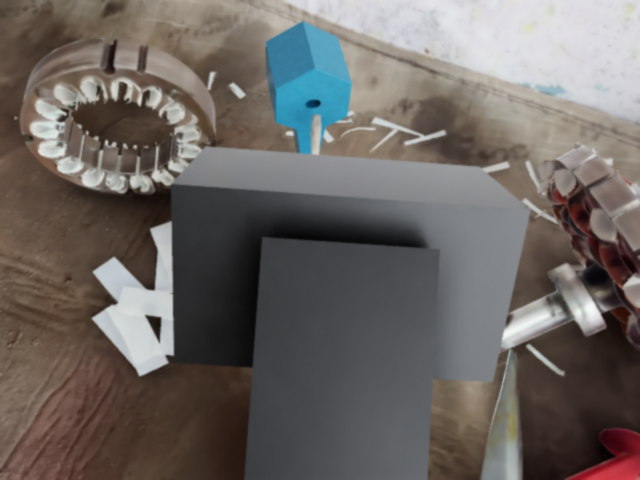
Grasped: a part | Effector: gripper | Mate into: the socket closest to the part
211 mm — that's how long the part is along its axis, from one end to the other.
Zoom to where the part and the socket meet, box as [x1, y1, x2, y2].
[270, 80, 370, 180]
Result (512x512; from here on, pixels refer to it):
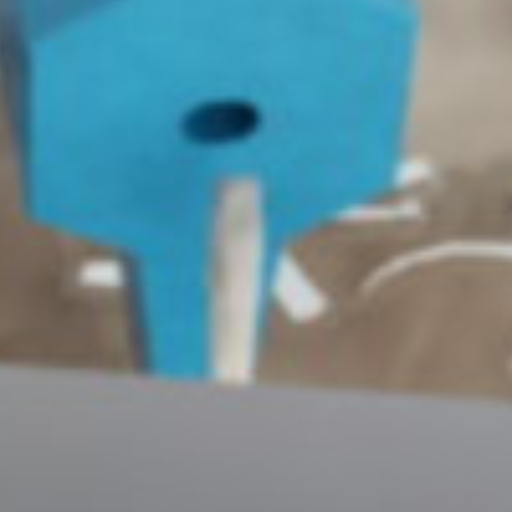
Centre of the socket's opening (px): [220, 122]
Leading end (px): [238, 178]
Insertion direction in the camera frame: [-0.18, -0.83, 0.54]
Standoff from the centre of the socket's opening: 9.6 mm
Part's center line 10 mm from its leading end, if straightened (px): [258, 257]
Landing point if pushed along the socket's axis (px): [220, 105]
